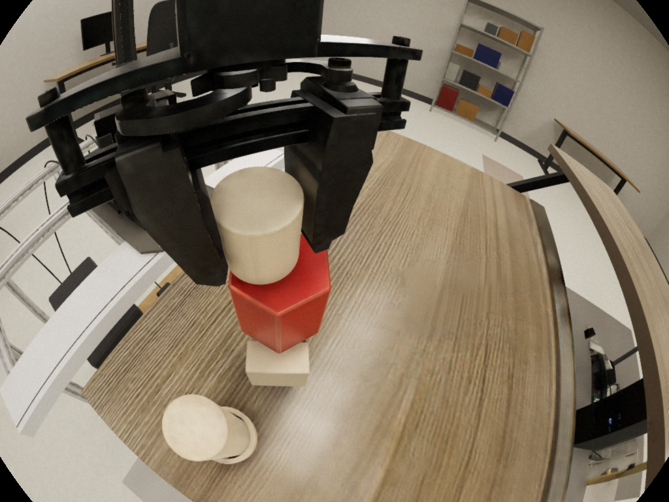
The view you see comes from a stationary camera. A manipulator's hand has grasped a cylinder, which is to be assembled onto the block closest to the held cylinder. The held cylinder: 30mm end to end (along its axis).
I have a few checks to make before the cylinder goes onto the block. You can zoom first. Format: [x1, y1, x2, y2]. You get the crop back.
[130, 150, 340, 360]
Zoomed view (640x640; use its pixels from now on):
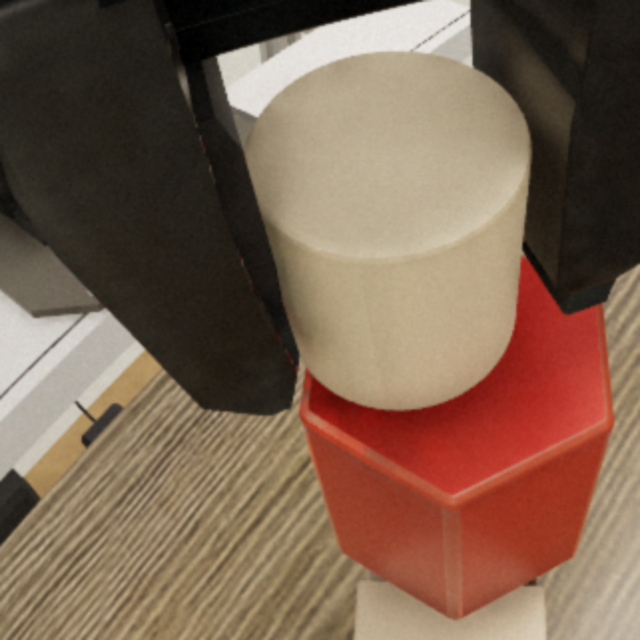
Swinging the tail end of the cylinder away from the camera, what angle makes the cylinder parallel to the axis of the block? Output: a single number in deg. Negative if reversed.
7
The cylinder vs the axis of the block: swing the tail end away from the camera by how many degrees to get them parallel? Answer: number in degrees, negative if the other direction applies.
7
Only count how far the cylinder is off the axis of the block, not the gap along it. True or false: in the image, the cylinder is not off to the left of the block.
False
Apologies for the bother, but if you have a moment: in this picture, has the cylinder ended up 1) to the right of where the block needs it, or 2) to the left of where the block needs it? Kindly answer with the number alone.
2
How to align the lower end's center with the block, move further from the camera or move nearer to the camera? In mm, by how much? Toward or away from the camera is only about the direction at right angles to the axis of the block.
3.7 mm nearer
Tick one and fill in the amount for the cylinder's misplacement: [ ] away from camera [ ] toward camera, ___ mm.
Away from camera, 3.7 mm
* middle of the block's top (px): (456, 346)
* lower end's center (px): (402, 310)
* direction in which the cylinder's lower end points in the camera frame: [-0.16, 0.55, 0.82]
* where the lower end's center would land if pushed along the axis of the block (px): (403, 325)
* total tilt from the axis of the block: 8 degrees
